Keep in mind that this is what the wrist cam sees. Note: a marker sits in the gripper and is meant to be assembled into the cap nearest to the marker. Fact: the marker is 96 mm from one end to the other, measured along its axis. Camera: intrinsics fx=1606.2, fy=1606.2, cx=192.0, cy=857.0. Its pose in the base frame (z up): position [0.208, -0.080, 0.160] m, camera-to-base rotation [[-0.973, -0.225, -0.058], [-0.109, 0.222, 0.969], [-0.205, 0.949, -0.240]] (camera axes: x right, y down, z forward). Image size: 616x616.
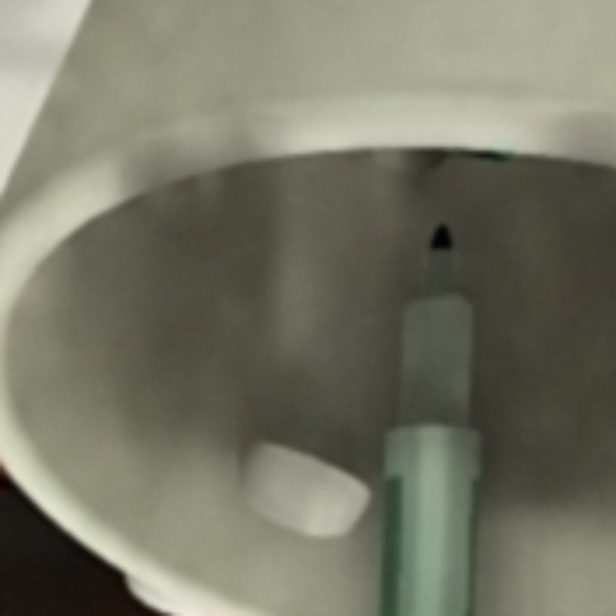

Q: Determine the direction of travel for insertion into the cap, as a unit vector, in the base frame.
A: [0.00, -0.54, -0.84]
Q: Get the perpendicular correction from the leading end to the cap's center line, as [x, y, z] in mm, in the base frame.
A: [0.2, -2.5, 1.6]
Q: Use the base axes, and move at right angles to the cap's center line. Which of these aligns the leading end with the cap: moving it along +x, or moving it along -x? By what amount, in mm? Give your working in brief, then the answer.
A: Move right ≈ 0.1 mm, along [-0.99, -0.09, 0.06]
Move to the far side ≈ -2.9 mm, along [-0.11, 0.84, -0.53]
x: 0.1 × -0.99 + -2.9 × -0.11 = 0.2 mm
Final answer: +x, 0.2 mm
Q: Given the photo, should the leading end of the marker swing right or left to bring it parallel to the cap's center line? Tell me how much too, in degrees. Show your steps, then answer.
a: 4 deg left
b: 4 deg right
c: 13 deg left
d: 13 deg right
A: Leading end at (442,224)
30 mm back along its center line: (429,517)
If it were straight, that would be at (365,510)
The difference has a component of 62.9 px right
At about 9.35 px/mm, that's 62.9 / 9.35 = 6.7 mm
Its back end leans asin(6.7 / 30) = 13° that way, so its leading end points left
Final answer: d
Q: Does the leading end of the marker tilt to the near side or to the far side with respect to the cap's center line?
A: Far side
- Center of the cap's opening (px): (464,148)
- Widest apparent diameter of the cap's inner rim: 71 px
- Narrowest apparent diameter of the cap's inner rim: 9 px
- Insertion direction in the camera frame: [0.23, -0.92, -0.32]
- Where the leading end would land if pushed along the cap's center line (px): (461,151)
